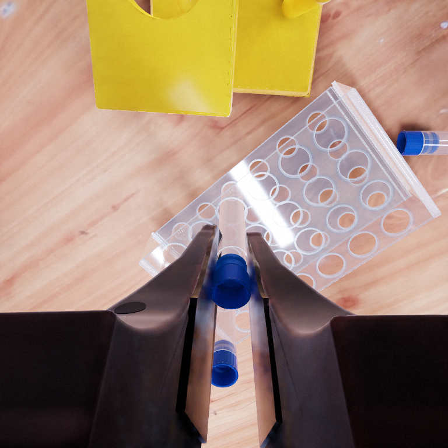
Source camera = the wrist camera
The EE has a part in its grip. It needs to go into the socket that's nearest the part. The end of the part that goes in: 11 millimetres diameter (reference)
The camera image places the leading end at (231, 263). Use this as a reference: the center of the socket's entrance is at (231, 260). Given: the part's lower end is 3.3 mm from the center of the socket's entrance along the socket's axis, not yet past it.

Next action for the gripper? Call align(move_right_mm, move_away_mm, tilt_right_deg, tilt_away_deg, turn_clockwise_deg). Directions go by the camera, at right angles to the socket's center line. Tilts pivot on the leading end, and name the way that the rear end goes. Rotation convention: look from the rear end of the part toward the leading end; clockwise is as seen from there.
align(0.1, 0.6, 0, -4, 0)

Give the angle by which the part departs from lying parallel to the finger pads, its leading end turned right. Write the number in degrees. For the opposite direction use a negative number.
0

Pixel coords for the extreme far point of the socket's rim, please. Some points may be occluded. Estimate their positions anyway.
(231, 273)

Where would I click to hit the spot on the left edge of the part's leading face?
(216, 263)

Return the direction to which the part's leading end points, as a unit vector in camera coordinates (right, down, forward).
[0.03, -0.50, 0.86]

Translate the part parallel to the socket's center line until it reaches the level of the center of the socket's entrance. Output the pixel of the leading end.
(231, 259)
